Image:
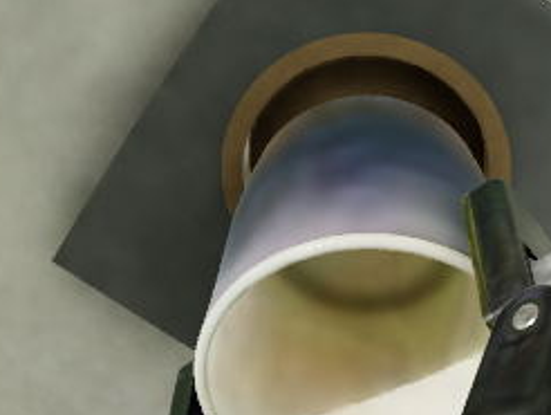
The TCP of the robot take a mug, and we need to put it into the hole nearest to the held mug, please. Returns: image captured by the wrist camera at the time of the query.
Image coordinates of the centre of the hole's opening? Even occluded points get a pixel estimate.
[366, 176]
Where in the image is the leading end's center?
[366, 199]
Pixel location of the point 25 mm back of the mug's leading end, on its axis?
[367, 257]
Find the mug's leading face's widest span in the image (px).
229
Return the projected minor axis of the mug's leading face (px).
199
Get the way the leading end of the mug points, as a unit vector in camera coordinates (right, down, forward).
[0.00, -0.57, 0.82]
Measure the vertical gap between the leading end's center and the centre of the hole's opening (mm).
14.4
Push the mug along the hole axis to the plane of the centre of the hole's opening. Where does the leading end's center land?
[367, 177]
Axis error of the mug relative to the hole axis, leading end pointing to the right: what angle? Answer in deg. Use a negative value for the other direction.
-1
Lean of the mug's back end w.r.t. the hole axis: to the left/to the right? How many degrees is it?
1° right
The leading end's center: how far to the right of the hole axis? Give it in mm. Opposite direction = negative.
0.4
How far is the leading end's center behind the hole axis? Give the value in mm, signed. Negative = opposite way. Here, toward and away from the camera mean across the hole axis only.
0.3
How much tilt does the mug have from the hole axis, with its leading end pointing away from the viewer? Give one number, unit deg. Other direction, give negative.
-7
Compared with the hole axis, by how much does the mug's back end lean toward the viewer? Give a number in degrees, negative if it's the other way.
-7
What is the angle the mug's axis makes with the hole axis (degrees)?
7
